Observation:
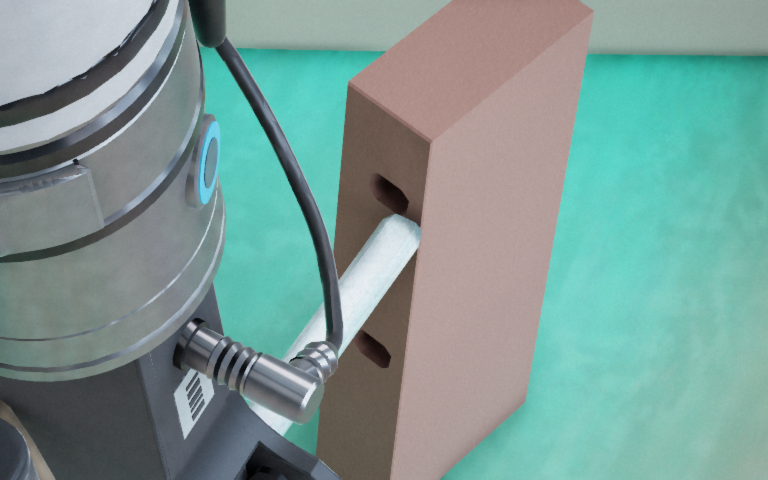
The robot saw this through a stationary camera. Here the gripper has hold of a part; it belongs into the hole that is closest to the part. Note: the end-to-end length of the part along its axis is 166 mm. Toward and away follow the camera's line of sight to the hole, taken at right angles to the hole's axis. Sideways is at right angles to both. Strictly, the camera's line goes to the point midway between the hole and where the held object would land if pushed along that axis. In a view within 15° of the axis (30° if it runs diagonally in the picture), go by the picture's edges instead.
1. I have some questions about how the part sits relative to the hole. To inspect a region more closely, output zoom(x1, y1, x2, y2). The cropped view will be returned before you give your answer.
zoom(300, 130, 540, 370)
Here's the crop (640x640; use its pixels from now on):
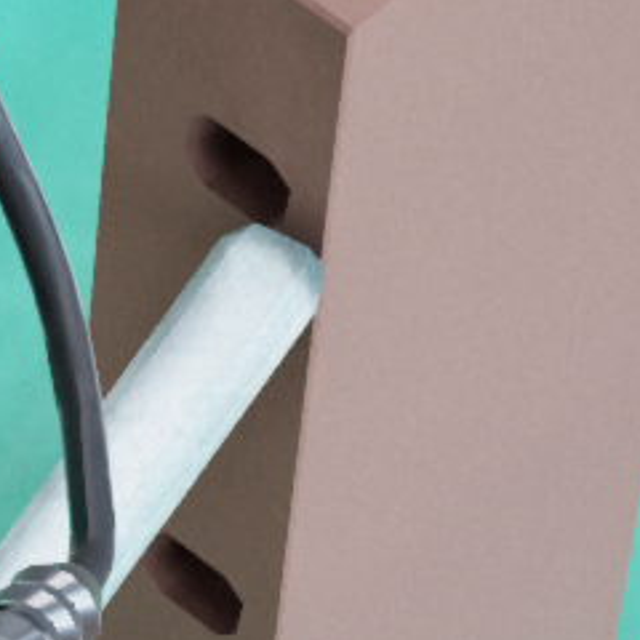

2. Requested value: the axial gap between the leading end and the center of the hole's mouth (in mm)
1

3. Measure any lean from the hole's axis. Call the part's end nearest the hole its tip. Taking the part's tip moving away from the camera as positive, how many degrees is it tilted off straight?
4°

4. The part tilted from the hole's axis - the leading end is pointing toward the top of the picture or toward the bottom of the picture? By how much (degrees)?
12° up

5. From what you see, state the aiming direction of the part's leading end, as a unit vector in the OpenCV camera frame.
[0.49, -0.68, 0.55]

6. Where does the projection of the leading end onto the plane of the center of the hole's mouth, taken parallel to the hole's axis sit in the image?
(292, 250)

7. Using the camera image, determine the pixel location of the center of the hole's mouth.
(236, 172)

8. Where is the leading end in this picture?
(281, 259)

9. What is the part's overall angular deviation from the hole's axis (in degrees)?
13
